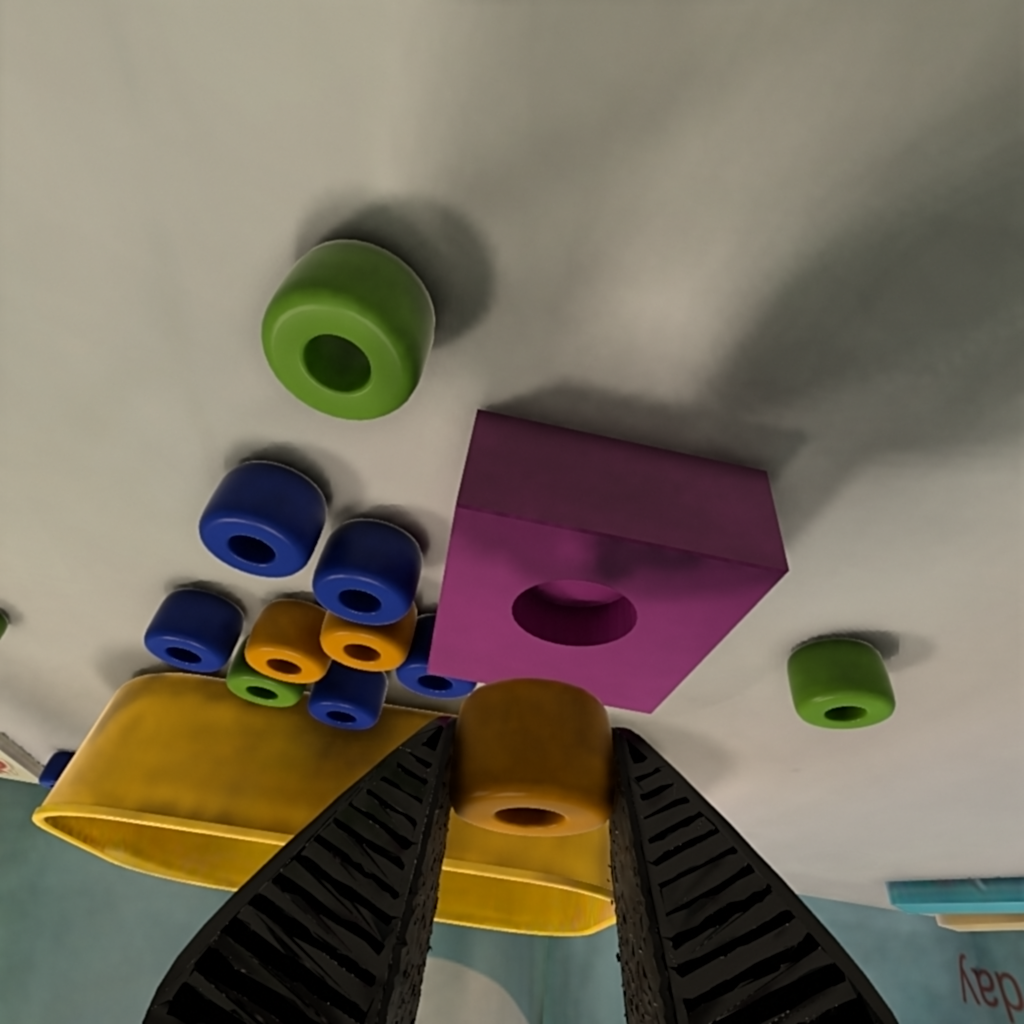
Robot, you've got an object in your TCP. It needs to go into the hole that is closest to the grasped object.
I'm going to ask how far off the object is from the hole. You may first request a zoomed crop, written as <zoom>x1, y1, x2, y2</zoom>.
<zoom>180, 330, 760, 910</zoom>
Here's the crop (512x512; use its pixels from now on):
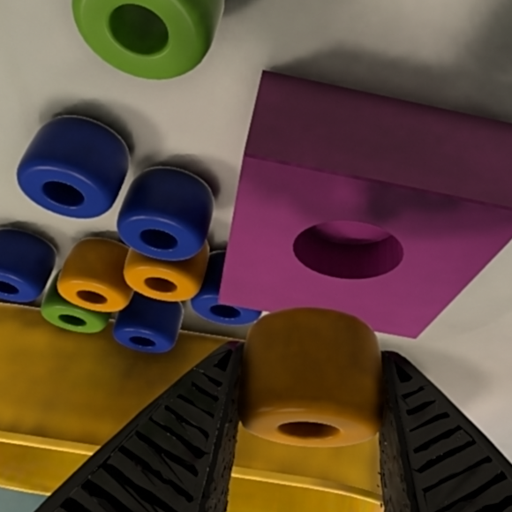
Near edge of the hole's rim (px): (350, 221)
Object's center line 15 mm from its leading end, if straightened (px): (306, 407)

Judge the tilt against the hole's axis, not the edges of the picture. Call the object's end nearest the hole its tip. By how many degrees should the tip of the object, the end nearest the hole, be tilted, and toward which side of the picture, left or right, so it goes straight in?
3° to the right
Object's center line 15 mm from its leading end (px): (309, 407)
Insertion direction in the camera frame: [0.11, -0.76, 0.65]

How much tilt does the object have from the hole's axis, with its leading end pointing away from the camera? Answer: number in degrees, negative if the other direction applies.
0

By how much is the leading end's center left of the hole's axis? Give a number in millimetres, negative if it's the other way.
6.7

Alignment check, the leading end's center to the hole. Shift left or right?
Right
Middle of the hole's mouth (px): (347, 252)

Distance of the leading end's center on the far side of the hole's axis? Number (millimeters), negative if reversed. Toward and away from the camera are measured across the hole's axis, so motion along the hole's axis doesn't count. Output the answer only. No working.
-13.8
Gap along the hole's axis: 28.2 mm
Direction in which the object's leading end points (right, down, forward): [0.06, -0.75, 0.65]
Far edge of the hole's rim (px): (344, 279)
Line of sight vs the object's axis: 67 degrees
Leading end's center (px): (312, 332)
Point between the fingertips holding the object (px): (311, 352)
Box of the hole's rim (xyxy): [292, 221, 403, 279]
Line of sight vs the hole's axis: 59 degrees
